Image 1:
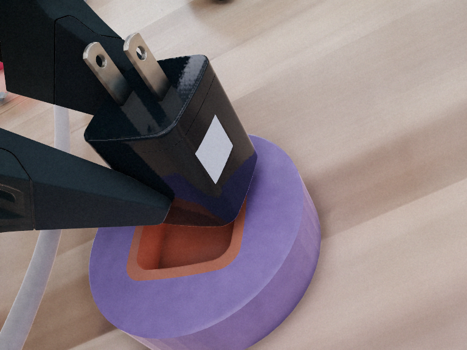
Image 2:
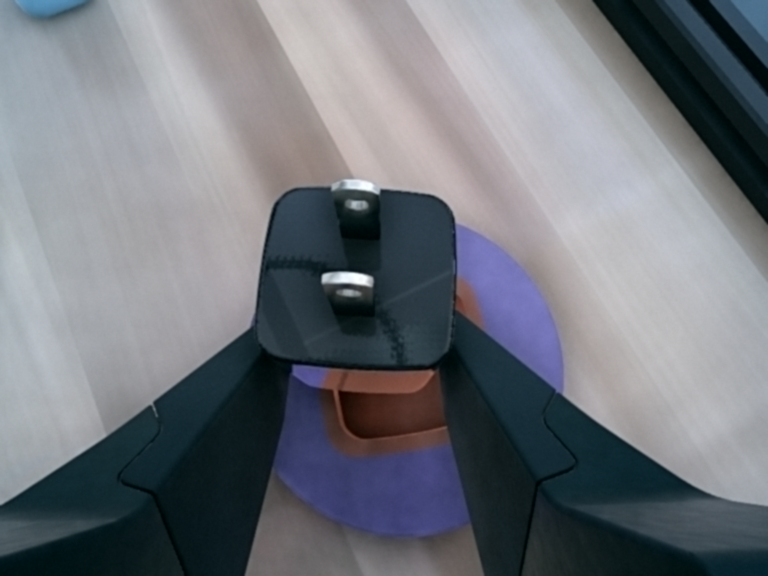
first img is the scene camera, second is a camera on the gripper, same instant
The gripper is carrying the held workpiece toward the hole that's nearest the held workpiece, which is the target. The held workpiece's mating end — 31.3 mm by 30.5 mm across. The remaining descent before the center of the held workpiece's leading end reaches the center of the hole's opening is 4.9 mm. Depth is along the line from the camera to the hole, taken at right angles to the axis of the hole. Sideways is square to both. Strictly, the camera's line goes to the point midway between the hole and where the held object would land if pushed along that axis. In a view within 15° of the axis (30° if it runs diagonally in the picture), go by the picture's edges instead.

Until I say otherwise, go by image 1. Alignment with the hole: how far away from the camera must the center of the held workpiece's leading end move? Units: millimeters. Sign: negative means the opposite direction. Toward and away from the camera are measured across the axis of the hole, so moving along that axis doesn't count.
-1
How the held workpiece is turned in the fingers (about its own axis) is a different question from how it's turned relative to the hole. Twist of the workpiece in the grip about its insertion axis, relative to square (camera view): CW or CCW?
CW
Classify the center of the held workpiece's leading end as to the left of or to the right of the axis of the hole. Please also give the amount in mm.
11 mm right
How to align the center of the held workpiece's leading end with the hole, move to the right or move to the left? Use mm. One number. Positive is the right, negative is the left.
-11
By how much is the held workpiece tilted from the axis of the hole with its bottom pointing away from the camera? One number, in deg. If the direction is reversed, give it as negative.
0.9
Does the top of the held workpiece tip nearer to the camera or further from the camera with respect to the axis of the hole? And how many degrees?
0.9° nearer
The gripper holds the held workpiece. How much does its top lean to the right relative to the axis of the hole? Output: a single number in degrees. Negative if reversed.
1.1
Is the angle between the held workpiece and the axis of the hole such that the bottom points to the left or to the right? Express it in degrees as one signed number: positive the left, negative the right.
1.1
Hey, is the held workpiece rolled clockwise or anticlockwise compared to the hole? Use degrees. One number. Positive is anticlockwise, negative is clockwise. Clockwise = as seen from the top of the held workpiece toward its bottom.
-13.2
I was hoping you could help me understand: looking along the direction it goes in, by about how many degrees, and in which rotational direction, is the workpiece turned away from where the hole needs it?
13.2° clockwise
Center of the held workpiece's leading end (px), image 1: (207, 185)
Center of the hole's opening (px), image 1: (187, 218)
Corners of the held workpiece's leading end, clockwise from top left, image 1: (186, 150), (264, 147), (235, 230), (150, 225)
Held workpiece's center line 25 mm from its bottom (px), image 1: (169, 131)
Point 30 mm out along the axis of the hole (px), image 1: (135, 157)
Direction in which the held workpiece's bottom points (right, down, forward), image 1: [0.38, 0.63, 0.68]
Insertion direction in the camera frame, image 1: [0.40, 0.62, 0.67]
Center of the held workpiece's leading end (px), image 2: (366, 325)
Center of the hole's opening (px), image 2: (403, 360)
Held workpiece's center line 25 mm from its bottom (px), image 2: (361, 295)
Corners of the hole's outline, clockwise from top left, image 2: (321, 303), (460, 281), (490, 421), (340, 447)
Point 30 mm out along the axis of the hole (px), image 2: (410, 338)
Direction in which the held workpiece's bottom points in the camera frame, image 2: [0.00, 0.29, 0.96]
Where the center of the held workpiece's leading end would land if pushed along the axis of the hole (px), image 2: (367, 329)
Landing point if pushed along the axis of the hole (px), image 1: (214, 195)
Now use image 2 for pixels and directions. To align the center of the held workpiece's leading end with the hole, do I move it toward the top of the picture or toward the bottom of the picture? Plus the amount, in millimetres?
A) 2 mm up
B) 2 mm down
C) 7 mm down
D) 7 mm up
C
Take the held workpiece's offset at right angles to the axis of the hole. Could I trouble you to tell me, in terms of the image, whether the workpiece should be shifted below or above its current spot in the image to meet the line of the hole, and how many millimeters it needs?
Below, 7 mm
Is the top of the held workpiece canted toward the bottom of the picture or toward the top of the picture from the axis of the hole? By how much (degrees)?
1.4° up
